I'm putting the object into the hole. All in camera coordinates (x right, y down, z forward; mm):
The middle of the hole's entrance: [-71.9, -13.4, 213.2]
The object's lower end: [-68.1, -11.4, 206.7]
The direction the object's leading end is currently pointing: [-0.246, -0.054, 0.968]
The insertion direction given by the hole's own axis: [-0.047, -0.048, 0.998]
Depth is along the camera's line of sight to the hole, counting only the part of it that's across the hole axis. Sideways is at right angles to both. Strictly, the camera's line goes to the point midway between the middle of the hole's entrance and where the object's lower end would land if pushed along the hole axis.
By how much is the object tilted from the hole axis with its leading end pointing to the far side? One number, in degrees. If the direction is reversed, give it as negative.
12
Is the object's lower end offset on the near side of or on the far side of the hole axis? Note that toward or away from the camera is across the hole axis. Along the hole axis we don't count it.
Near side
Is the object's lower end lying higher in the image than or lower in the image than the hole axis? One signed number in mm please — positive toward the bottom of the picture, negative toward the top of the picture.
1.5
